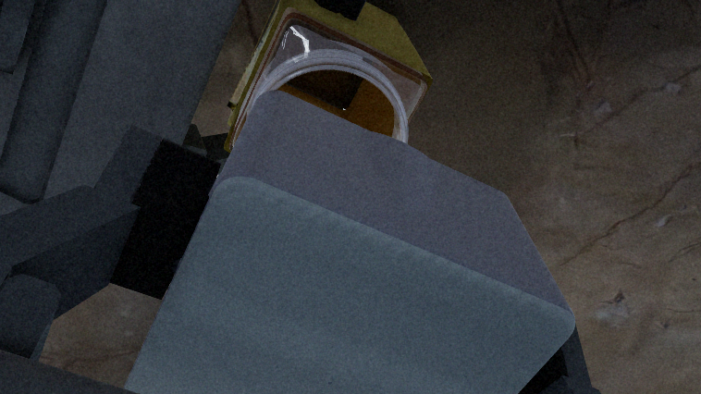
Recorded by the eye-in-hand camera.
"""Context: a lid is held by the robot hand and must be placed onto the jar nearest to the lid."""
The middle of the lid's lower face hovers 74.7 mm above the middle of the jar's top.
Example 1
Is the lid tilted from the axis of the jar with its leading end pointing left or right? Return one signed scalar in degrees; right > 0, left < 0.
3.3
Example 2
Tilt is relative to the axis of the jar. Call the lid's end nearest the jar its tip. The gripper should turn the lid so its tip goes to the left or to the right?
So the tip goes to the left.
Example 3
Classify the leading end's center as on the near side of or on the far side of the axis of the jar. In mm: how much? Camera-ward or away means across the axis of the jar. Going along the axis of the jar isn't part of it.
7.4 mm to the near side
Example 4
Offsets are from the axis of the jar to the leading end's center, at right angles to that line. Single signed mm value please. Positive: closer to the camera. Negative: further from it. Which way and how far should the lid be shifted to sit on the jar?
-7.4
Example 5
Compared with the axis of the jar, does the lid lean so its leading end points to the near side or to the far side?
Near side
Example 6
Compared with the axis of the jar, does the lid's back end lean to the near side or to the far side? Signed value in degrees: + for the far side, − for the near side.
4.9
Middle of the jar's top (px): (328, 142)
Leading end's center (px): (334, 247)
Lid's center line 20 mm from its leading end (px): (332, 316)
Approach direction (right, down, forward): [-0.06, -0.45, 0.89]
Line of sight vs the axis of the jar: 21.5°
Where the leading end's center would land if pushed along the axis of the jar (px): (326, 119)
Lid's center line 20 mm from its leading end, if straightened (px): (338, 308)
